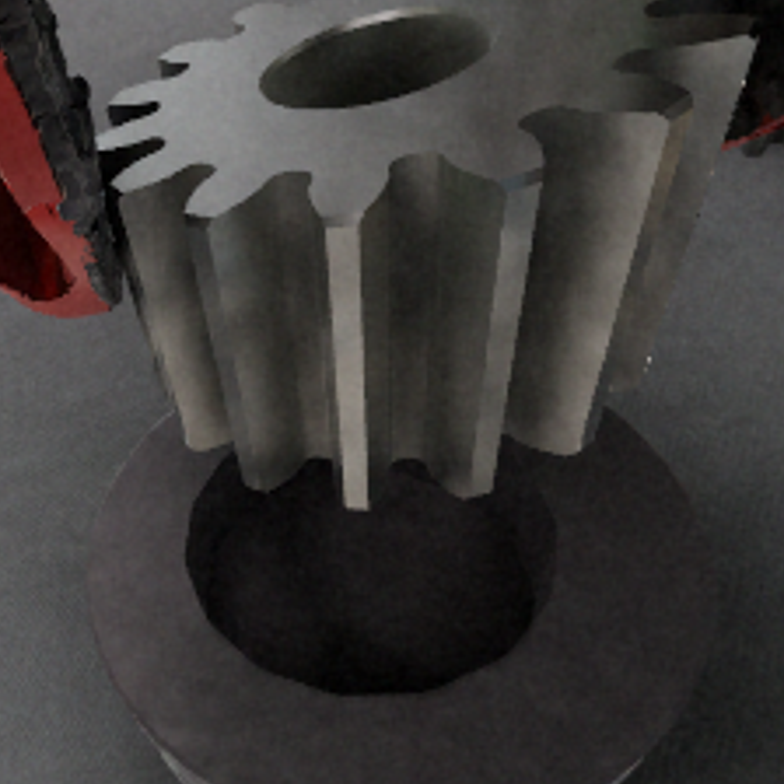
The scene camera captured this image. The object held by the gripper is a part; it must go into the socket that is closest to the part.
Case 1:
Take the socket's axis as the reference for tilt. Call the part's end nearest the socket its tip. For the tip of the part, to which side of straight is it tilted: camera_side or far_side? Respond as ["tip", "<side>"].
["tip", "camera_side"]
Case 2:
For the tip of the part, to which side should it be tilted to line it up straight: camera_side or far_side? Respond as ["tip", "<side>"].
["tip", "far_side"]
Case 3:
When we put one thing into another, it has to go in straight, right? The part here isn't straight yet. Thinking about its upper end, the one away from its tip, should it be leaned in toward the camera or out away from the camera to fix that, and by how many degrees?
In toward the camera, 3 degrees.
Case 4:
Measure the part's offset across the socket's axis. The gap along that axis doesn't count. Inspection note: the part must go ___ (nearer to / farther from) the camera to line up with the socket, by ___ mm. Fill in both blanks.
Nearer to, 3.3 mm
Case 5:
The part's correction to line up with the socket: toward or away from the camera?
Toward
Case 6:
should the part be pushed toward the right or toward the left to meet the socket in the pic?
toward the left
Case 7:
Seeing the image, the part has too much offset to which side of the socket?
The right
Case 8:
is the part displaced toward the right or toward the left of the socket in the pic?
toward the right
